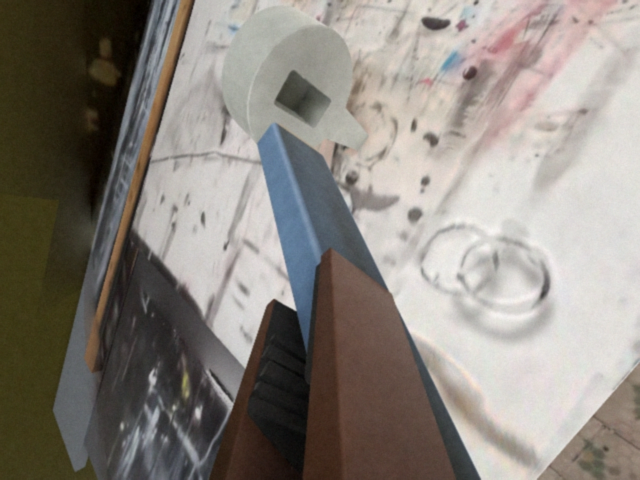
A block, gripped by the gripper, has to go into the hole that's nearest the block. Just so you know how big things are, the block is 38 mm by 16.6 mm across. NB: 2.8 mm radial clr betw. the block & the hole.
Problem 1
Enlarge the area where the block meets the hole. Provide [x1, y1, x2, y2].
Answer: [90, 40, 450, 400]
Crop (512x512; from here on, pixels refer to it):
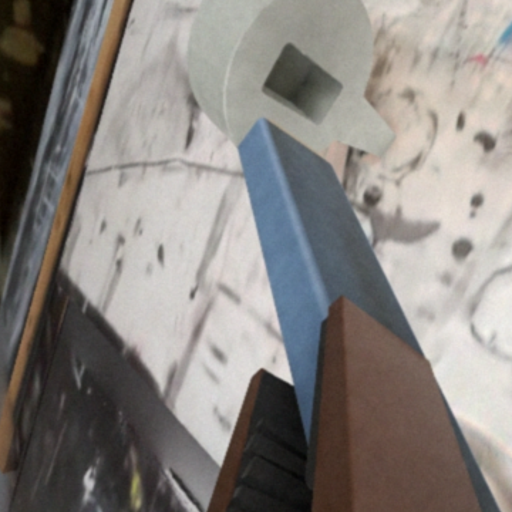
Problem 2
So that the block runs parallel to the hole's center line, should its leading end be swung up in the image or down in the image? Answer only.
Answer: Down
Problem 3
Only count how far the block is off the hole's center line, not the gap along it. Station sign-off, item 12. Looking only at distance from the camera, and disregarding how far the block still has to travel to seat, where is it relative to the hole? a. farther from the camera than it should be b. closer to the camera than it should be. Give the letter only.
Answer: b
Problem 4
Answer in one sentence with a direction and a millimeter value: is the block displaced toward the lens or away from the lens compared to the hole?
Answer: It is displaced 16.3 mm toward the lens.
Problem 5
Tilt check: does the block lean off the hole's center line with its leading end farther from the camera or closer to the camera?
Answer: Farther
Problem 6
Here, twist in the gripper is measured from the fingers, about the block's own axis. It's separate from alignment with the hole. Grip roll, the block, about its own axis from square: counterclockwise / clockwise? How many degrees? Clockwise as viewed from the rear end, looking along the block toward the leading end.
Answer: 0°
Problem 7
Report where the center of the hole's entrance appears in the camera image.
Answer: [305, 88]
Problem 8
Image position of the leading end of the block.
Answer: [284, 151]
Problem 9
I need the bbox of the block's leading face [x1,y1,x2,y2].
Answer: [241, 114, 324, 183]
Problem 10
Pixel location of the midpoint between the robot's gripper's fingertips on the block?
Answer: [337, 372]
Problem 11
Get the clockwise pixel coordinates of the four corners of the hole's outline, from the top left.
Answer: [287, 39], [344, 86], [319, 126], [259, 91]
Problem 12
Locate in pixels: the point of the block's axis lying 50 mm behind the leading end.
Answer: [315, 234]
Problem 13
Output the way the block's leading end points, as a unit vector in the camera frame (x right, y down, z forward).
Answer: [-0.27, -0.75, 0.61]
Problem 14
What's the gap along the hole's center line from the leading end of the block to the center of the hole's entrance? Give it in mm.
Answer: 27.1 mm
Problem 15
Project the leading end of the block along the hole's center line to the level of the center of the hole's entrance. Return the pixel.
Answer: [249, 118]
